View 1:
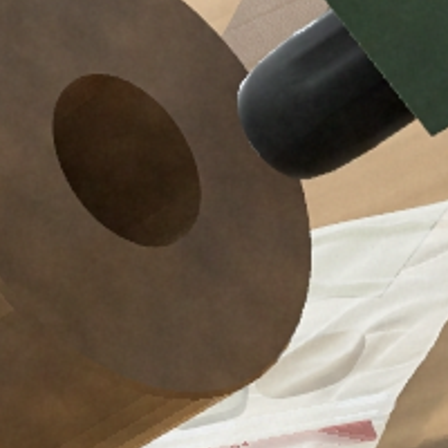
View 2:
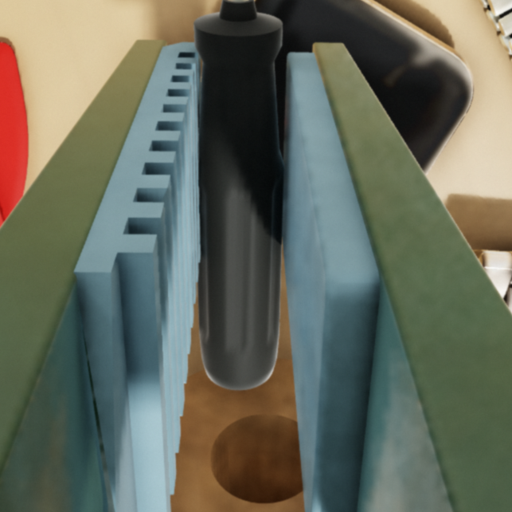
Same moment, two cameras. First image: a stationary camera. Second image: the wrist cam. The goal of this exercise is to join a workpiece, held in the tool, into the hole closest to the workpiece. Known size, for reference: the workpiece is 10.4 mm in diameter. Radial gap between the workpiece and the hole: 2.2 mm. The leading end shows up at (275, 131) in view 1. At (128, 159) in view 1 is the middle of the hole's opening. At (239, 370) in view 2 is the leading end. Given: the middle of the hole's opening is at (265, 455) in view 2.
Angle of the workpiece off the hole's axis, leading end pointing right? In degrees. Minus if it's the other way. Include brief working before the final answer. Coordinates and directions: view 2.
Leading end at (239, 370)
30 mm back along its center line: (238, 172)
If it were straight, that would be at (233, 170)
The difference has a component of 5.1 px right
At about 8.7 px/mm, that's 5.1 / 8.7 = 0.6 mm
Its back end leans asin(0.6 / 30) = 1° that way, so its leading end points left
Answer: -1
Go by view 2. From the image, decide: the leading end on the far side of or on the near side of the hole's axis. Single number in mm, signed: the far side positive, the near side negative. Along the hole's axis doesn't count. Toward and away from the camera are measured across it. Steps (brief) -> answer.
View 2: leading end at (239, 370), hole at (265, 455)
View 1: leading end at (275, 131), hole at (128, 159)
Let g be the gap along the axis, d the offset away from view 2's camera, and s the offset to the right in view 2
s ≈ -3.2 mm
In view 2 it looks 10.6 mm out along the axis: 0.66 g + 0.75 d + 0.02 s = 10.6
In view 1 it looks 4.5 mm across the axis (down is positive): 1.0 d + 0.09 s = 4.5
Solving: g = 10.7 mm, d = 4.8 mm
Answer: 4.8
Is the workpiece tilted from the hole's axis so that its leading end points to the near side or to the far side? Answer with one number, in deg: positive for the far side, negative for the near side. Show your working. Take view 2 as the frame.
Leading end at (239, 370)
30 mm back along its center line: (238, 172)
If it were straight, that would be at (233, 170)
The difference has a component of 2.3 px to the near side
At about 3.94 px/mm, that's 2.3 / 3.94 = 0.6 mm
Its back end leans asin(0.6 / 30) = 1° that way, so its leading end points to the far side
Answer: 1
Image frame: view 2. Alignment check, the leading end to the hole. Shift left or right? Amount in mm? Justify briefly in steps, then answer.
Leading end at (239, 370), hole at (265, 455)
Gap along the axis ≈ 10.6 mm
Pushed straight in, it lands at (241, 428)
Its miss has a component of 23.1 px left
Scale that way ≈ 7.27 px/mm
Offset = 23.1 / 7.27 = 3.2 mm
Answer: Right, 3.2 mm
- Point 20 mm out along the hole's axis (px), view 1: (302, 40)
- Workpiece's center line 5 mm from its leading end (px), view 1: (318, 101)
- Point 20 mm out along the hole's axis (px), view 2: (263, 338)
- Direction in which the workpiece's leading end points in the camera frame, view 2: [-0.02, 0.89, 0.46]
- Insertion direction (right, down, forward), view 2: [0.00, 0.90, 0.44]
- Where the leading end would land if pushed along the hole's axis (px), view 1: (185, 190)
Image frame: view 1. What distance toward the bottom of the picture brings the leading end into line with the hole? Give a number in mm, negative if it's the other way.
-4.5
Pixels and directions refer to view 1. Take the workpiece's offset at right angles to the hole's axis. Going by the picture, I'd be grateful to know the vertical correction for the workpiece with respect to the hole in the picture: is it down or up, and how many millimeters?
Up, 4.5 mm
